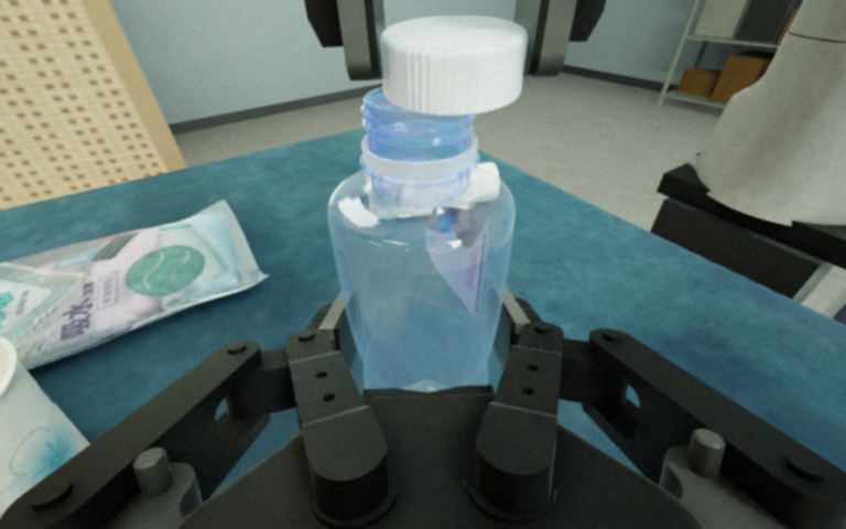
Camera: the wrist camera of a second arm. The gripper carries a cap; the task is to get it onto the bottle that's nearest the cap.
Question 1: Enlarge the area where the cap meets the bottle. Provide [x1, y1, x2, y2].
[330, 0, 610, 280]
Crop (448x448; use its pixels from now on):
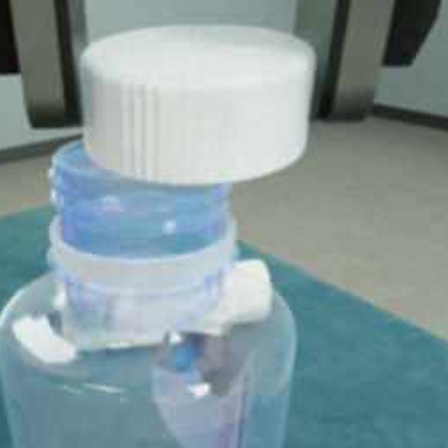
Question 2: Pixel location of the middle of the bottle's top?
(140, 152)
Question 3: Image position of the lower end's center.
(193, 142)
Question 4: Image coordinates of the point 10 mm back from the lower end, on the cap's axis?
(195, 63)
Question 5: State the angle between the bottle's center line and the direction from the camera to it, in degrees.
76 degrees
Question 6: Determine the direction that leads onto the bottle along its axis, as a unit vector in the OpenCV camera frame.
[0.02, 0.78, 0.63]
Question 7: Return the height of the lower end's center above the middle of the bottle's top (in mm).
2.8 mm
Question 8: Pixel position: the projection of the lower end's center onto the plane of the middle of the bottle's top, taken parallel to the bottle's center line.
(193, 162)
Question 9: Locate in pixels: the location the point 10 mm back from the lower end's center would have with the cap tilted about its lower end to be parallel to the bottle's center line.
(195, 62)
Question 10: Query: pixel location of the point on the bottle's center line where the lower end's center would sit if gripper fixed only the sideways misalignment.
(140, 132)
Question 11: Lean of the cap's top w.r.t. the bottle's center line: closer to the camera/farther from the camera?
closer
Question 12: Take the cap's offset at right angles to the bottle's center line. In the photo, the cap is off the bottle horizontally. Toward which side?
The right side
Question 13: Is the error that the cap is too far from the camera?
No
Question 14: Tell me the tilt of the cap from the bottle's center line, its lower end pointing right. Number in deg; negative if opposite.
0
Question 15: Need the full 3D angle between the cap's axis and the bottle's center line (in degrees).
5 degrees
